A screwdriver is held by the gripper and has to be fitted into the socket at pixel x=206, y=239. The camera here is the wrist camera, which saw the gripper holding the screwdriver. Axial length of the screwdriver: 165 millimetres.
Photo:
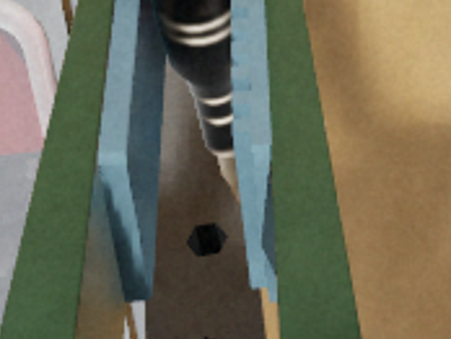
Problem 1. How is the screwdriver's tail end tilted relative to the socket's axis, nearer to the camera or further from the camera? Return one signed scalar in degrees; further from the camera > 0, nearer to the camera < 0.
-11.1
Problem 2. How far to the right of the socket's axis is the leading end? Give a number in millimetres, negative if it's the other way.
6.6
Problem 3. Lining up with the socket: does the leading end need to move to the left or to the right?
Left
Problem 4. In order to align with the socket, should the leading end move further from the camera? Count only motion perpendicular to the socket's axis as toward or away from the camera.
No
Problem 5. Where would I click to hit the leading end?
(241, 203)
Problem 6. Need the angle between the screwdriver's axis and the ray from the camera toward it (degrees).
31.0°
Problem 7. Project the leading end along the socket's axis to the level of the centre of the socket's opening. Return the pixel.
(244, 214)
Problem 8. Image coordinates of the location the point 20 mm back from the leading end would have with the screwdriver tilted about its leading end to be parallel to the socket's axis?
(223, 111)
